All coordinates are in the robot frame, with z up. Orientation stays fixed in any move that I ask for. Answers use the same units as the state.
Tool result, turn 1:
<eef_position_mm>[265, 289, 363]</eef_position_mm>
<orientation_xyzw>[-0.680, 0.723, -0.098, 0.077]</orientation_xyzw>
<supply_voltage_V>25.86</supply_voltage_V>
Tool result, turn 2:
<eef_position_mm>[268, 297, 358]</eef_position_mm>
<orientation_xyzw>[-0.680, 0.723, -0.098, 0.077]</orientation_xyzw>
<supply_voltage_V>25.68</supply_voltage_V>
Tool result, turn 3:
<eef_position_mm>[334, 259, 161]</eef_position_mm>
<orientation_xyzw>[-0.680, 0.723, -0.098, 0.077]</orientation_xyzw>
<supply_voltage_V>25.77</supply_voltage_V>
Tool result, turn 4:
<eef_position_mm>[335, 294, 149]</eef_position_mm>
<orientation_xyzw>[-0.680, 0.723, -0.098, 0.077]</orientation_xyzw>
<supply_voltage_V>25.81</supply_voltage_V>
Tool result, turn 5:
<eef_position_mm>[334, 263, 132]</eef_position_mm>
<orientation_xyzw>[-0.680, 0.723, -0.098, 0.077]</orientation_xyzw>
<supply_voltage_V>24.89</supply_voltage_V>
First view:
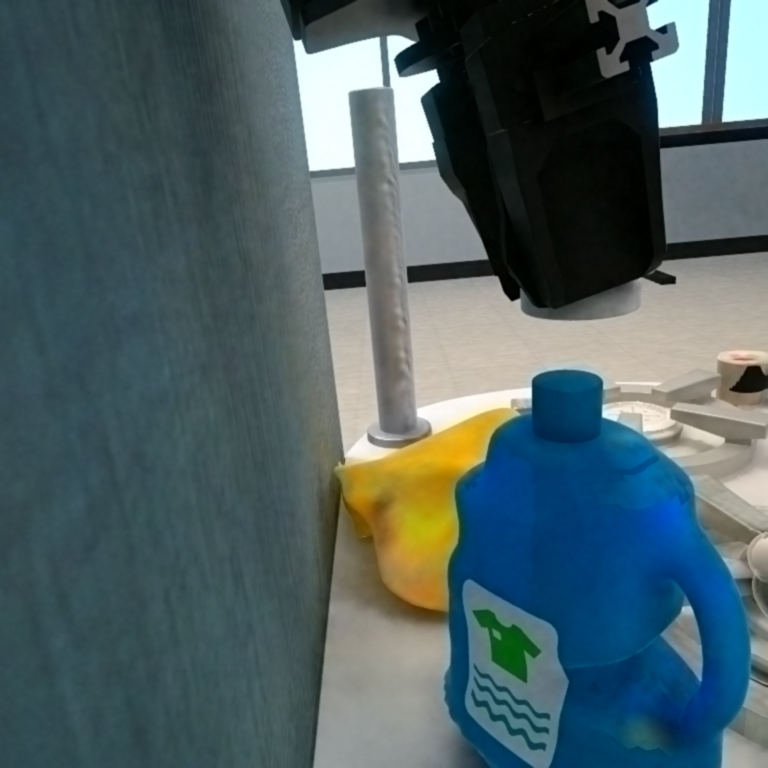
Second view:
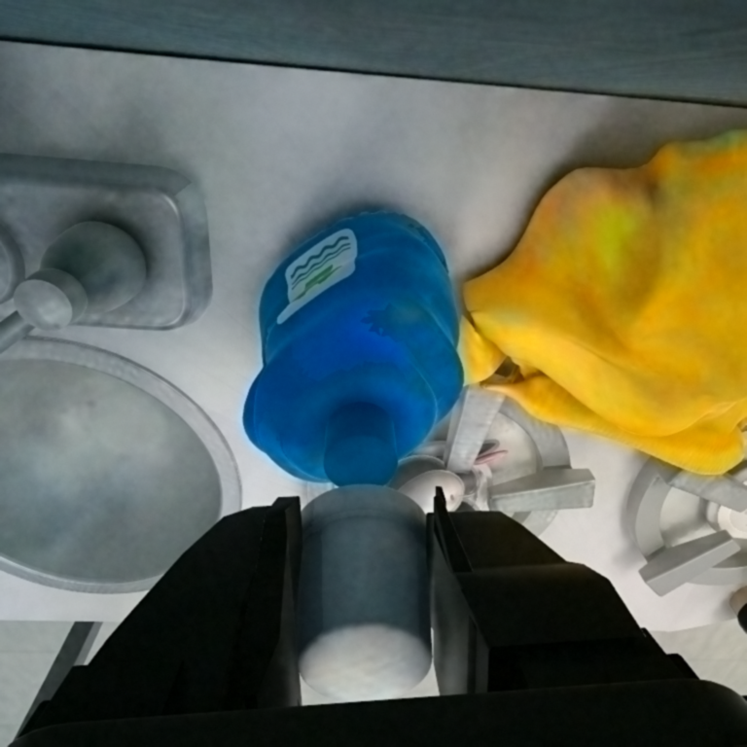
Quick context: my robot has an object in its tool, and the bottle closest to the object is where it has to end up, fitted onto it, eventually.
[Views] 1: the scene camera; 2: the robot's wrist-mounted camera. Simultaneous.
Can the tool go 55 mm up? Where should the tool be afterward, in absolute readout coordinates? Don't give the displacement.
[334, 263, 187]
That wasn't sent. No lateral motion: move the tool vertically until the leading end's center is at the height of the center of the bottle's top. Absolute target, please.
[334, 263, 116]
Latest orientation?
[-0.680, 0.723, -0.098, 0.077]
